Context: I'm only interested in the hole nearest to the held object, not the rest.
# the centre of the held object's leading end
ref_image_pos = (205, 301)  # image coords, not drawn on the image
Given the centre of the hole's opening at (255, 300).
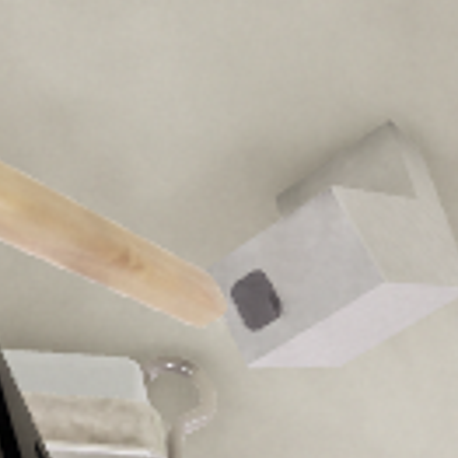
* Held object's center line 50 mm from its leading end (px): (85, 242)
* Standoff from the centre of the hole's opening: 18.2 mm
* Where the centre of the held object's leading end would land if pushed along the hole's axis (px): (259, 303)

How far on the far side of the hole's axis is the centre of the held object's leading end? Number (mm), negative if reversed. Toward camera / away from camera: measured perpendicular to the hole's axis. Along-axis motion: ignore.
-0.7

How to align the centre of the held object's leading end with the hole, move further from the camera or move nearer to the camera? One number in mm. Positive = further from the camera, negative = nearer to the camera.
+0.7

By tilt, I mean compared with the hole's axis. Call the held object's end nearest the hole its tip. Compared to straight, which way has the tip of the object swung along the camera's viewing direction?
Away from the camera

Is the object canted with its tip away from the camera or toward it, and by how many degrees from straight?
Tip away from the camera, 12°
